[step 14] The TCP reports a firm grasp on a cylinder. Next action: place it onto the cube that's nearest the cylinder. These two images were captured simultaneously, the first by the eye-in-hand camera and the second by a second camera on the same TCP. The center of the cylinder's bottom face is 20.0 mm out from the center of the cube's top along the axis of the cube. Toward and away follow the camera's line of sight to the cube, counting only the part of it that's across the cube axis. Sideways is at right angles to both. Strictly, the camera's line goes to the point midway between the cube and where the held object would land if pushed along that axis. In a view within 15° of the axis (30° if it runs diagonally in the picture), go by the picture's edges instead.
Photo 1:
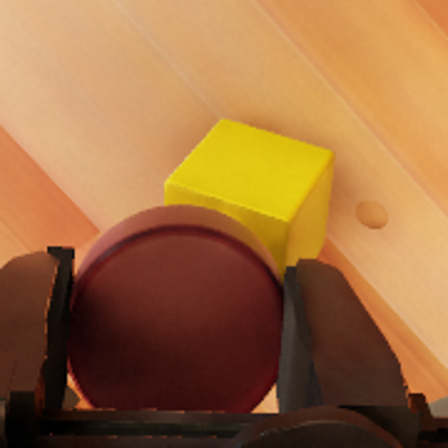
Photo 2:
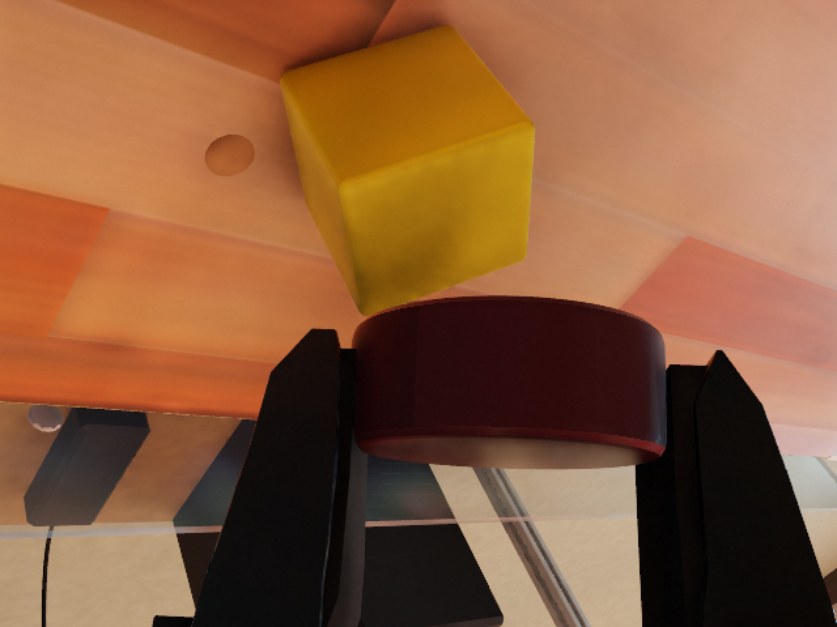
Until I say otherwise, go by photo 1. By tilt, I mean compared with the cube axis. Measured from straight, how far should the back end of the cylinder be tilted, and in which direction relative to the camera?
33°, away from the camera
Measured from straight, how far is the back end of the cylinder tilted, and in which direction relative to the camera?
33°, toward the camera
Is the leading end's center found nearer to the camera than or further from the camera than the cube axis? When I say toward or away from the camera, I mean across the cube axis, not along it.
Nearer
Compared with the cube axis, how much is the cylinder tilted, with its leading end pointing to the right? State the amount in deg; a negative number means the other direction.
-12
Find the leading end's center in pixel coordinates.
(178,304)
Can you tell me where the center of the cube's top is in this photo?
(221,253)
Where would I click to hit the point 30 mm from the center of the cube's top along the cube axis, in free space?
(154,347)
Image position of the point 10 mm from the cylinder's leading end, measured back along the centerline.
(178,323)
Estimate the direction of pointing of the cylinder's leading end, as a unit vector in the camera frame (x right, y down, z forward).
[-0.12, -0.13, 0.98]
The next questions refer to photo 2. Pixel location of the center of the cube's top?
(444,228)
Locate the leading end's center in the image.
(505,334)
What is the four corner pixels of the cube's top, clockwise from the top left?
(340,186), (538,123), (527,262), (363,321)
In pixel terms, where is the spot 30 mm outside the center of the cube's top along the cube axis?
(540,378)
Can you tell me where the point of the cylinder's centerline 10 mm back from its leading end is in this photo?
(504,406)
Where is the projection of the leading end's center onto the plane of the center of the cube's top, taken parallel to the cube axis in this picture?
(446,240)
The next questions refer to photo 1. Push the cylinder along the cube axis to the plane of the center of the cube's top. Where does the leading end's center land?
(221,244)
